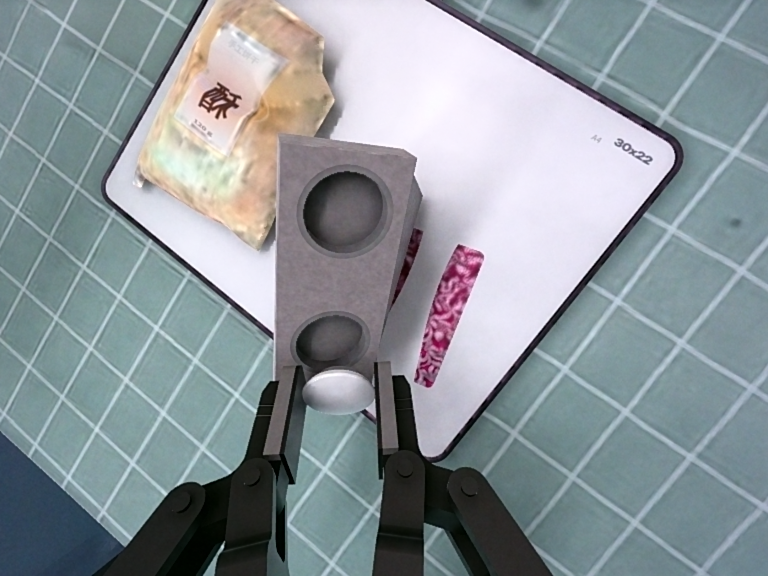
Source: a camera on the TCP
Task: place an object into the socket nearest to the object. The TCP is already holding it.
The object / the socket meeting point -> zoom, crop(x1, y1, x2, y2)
crop(250, 260, 410, 420)
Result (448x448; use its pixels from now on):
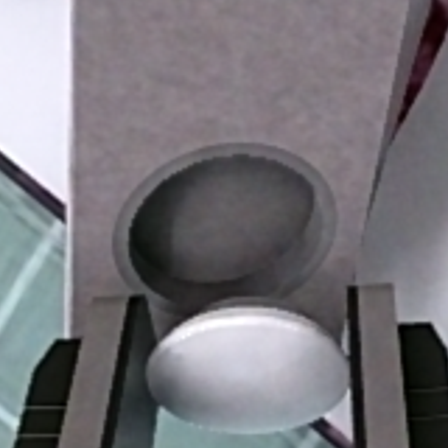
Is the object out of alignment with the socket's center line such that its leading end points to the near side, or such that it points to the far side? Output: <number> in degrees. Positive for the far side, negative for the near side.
-8
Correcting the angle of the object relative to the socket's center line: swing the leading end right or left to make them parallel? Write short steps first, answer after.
Leading end at (251, 335)
10 mm back along its center line: (248, 396)
If it were straight, that would be at (263, 386)
The difference has a component of 16.6 px left
At about 7.22 px/mm, that's 16.6 / 7.22 = 2.3 mm
Its rear end leans asin(2.3 / 10) = 13° that way, so its leading end points right
Final answer: left
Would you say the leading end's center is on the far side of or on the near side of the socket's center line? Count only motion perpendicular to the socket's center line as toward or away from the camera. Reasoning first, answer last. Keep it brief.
Leading end at (251, 335), socket at (228, 235)
Gap along the axis ≈ 13.2 mm
Pushed straight in, it lands at (237, 275)
Its miss has a component of 41.3 px to the far side
Scale that way ≈ 4.78 px/mm
Offset = 41.3 / 4.78 = 8.6 mm
Final answer: far side
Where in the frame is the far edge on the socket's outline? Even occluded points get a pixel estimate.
(244, 304)
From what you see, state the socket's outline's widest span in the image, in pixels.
199 px
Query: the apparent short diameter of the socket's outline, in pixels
149 px
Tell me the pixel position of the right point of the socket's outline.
(323, 211)
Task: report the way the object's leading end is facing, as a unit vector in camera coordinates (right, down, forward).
[-0.05, -0.67, 0.74]
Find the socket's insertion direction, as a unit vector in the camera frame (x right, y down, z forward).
[-0.27, -0.51, 0.81]
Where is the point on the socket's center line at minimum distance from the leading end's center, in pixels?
(242, 294)
